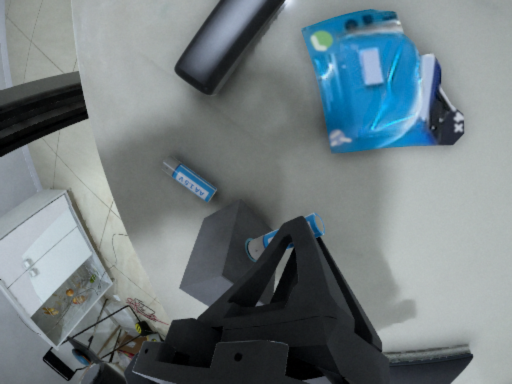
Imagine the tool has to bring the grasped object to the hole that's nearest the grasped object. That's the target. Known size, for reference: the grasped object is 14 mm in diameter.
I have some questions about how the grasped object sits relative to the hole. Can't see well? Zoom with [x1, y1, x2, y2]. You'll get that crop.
[180, 210, 280, 310]
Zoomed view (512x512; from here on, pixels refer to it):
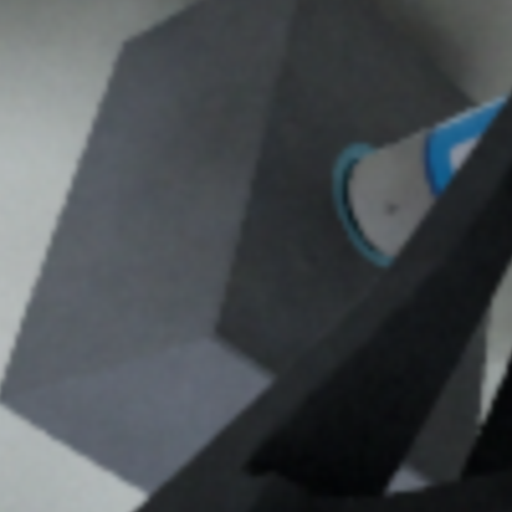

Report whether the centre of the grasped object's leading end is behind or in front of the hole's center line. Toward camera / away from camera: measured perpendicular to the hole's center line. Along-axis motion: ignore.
in front

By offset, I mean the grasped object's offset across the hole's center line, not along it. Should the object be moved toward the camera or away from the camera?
away from the camera

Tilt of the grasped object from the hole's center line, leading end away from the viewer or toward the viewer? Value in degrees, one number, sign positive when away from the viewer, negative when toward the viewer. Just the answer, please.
+1
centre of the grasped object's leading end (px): (376,210)
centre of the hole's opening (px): (376,205)
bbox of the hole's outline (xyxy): [341, 155, 409, 255]
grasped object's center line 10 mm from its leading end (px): (436,186)
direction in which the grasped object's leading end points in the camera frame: [-0.76, 0.42, 0.49]
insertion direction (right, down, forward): [-0.77, 0.42, 0.47]
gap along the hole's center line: 6 mm
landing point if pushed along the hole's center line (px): (340,223)
